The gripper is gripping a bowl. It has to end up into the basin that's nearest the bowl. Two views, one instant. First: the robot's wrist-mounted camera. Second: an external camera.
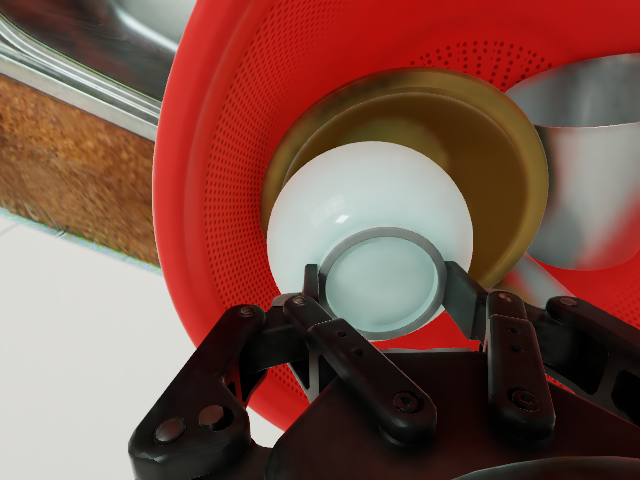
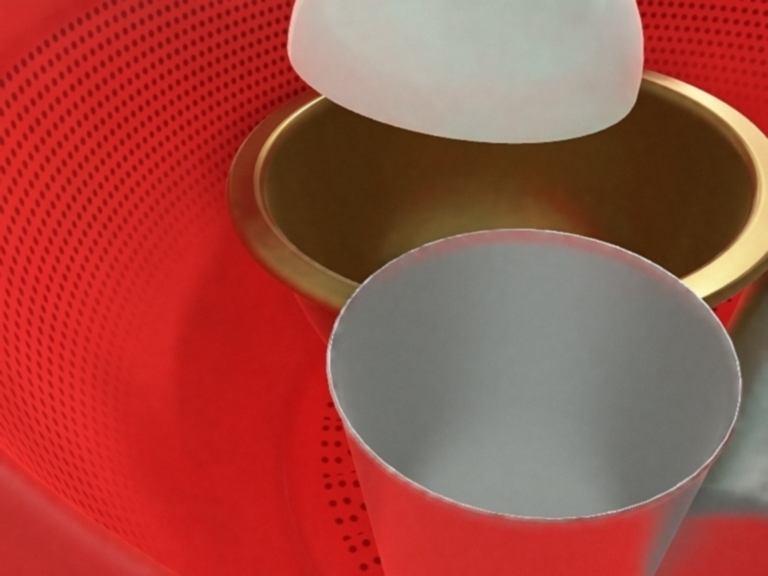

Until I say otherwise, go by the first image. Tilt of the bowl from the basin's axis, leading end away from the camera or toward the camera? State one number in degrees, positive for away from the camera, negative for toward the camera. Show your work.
If it were straight, the bowl would be seen about 33° from end-on
It's seen about 26° from end-on
Its tail end leans 33 - 26 = 7° toward the camera, so its leading end points away from the camera
Final answer: 7

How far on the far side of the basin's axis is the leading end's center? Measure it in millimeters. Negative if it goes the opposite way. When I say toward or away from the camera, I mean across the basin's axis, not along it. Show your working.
The first image: leading end at [365, 242], basin at [397, 224]
The second image: leading end at [461, 63], basin at [498, 153]
Let g be the gap along the axis, d the offset away from the first image's camera, and s the offset to the right in the first image
s ≈ -23.3 mm
In the first image it looks 4.7 mm out along the axis: 0.51 g + 0.85 d + 0.08 s = 4.7
In the second image it looks 31.8 mm out along the axis: 0.87 g - 0.4 d - 0.28 s = 31.8
Solving: g = 25.6 mm, d = -7.6 mm
Final answer: -7.6

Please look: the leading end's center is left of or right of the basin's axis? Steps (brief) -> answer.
Leading end at [365, 242], basin at [397, 224]
Gap along the axis ≈ 25.5 mm
Pushed straight in, it lands at [363, 222]
Its miss has a component of 33.4 px left
Scale that way ≈ 1.44 px/mm
Offset = 33.4 / 1.44 = 23.2 mm
Final answer: left

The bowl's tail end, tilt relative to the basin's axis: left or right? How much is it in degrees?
6° right
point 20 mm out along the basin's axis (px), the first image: [402, 239]
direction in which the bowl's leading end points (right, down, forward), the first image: [-0.01, -0.40, 0.92]
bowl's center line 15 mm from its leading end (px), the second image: [468, 22]
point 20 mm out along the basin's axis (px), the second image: [500, 102]
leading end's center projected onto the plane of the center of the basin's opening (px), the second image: [460, 127]
